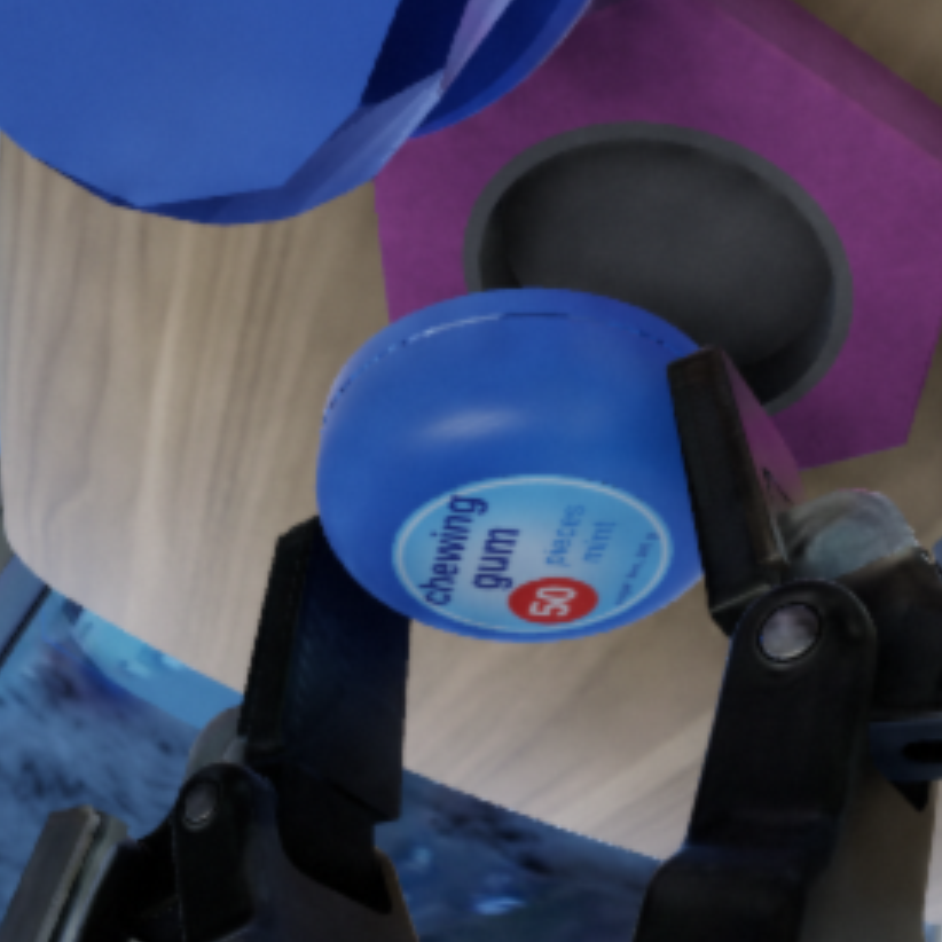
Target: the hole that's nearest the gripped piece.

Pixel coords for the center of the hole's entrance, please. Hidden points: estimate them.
(652,296)
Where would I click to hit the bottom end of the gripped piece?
(528,437)
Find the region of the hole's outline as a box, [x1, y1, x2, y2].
[479, 139, 834, 423]
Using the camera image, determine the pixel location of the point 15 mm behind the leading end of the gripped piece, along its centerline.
(532,524)
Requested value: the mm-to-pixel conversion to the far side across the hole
4.8
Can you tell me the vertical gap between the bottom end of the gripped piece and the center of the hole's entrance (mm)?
35
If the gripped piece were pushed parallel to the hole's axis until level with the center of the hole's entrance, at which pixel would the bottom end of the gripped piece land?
(583,283)
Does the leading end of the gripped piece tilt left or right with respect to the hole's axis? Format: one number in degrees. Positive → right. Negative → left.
-16
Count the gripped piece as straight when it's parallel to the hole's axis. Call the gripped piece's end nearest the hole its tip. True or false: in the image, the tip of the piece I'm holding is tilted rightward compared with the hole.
False
